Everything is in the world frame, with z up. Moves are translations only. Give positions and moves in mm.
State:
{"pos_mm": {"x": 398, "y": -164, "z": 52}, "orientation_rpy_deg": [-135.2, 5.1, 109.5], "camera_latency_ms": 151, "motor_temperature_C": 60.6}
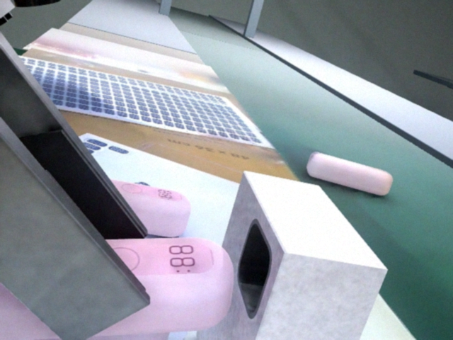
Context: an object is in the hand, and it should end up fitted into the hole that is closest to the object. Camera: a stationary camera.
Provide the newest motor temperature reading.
60.6 C
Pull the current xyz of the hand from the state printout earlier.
{"x": 398, "y": -164, "z": 52}
